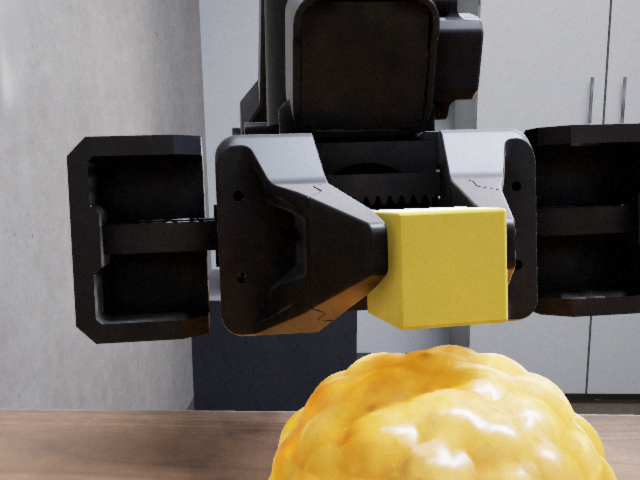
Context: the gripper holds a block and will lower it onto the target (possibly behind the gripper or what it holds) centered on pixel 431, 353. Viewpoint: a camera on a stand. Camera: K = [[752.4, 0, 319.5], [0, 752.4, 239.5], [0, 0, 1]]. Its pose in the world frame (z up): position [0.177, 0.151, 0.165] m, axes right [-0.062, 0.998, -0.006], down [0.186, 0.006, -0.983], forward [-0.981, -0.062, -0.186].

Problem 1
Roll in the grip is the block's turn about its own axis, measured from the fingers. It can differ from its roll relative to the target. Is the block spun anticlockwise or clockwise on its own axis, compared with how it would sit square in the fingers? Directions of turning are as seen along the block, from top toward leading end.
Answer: anticlockwise
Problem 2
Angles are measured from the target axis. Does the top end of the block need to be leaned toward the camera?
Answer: Yes
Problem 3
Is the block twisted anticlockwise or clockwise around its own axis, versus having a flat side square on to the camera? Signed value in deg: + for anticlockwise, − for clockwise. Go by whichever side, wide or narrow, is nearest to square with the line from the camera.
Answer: 21
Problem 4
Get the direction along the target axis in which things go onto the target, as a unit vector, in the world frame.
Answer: [0.00, 0.00, -1.00]
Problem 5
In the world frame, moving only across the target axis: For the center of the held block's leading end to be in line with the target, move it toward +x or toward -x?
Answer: -x
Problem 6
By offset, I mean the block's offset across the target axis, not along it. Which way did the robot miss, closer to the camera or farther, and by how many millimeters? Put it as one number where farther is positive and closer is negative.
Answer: -2.8 mm
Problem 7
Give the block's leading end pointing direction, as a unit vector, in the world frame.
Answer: [0.12, 0.04, -0.99]
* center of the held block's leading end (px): x=434, y=317
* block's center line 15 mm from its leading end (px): x=432, y=251
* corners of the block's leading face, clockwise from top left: x=366, y=313, x=463, y=306, x=509, y=322, x=399, y=331
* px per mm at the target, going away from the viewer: 1.4
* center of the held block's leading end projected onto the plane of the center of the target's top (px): x=433, y=357
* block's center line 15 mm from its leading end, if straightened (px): x=435, y=252
